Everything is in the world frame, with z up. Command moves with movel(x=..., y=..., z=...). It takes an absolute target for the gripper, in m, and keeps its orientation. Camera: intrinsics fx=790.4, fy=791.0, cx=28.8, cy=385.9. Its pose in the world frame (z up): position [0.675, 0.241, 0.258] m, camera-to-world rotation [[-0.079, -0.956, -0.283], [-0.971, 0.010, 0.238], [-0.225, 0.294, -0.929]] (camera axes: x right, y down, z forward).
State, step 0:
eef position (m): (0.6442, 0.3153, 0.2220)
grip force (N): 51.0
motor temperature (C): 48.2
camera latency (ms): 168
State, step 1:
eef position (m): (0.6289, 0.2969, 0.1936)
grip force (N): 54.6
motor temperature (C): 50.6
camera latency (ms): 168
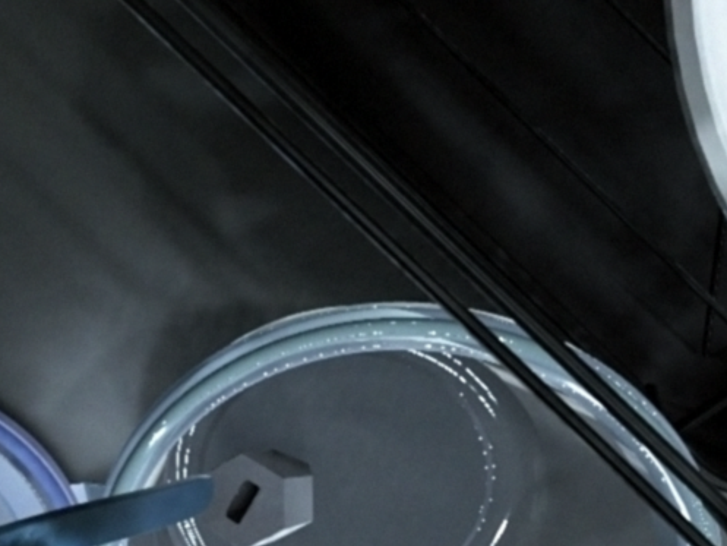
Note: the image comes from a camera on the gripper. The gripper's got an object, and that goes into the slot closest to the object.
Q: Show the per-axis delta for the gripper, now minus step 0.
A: (-0.0153, -0.0184, -0.0284)
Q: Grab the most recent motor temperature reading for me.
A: 50.6 C
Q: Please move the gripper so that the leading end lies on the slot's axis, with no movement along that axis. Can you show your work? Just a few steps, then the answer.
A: Now at (0.6289, 0.2969, 0.1936)
Move by (-0.0034, -0.0011, 0.0017)
x: 0.6289 - 0.0034 = 0.6255
y: 0.2969 - 0.0011 = 0.2958
z: 0.1936 + 0.0017 = 0.1953
=> movel(x=0.6255, y=0.2958, z=0.1953)
